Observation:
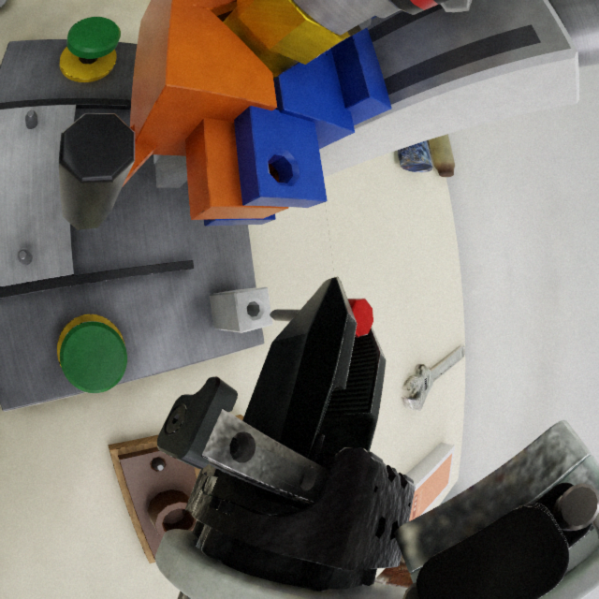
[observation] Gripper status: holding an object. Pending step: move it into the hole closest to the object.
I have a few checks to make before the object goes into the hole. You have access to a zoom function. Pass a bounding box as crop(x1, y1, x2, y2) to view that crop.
crop(220, 250, 320, 350)
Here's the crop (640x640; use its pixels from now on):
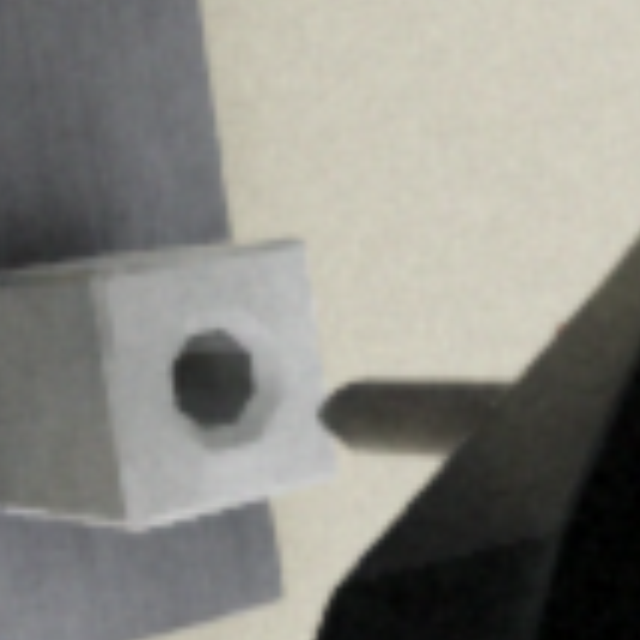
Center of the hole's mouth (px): (224,379)
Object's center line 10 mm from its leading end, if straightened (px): (399,416)
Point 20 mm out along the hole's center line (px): (352,380)
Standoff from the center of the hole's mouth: 17.4 mm
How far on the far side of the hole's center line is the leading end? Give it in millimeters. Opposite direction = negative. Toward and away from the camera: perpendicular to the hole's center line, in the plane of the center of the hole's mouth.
-0.6
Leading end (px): (328,414)
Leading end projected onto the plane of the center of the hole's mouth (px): (218,410)
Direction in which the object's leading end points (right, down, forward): [-0.65, 0.02, 0.76]
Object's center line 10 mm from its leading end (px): (398,416)
